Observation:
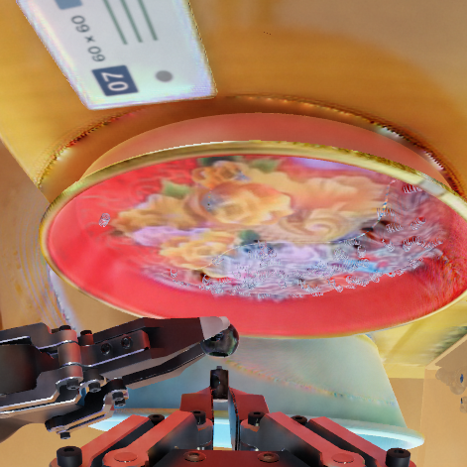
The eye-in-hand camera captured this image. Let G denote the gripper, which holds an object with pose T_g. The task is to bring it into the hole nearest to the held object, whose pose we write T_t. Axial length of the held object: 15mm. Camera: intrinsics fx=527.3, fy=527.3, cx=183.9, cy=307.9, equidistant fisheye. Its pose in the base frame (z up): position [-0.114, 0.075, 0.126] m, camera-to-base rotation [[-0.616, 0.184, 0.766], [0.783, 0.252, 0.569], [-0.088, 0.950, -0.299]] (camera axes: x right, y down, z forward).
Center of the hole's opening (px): (218, 354)
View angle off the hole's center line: 77 degrees
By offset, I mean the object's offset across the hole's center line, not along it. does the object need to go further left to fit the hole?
yes
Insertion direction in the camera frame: [0.09, -0.95, 0.30]
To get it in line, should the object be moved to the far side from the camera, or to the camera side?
To the far side from the camera, 4 mm.
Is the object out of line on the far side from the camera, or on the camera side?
On the camera side, 4 mm.
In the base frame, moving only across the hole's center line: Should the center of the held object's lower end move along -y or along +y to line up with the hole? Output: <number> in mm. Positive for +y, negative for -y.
2
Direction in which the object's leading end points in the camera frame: [0.02, -0.95, 0.31]
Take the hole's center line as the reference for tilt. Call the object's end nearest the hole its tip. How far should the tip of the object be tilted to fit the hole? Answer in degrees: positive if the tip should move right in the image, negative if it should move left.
+4°
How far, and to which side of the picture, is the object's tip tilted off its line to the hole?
4° to the left
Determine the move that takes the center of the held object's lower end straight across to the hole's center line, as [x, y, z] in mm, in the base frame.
[3.7, 2.1, 0.0]
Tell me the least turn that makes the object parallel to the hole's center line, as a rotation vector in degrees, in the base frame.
[3, 3, 0]
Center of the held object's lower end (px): (219, 366)
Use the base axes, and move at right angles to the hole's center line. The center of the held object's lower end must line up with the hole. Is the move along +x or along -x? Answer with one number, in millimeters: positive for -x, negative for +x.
-4
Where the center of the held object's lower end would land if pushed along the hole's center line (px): (220, 352)
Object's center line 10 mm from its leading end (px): (219, 388)
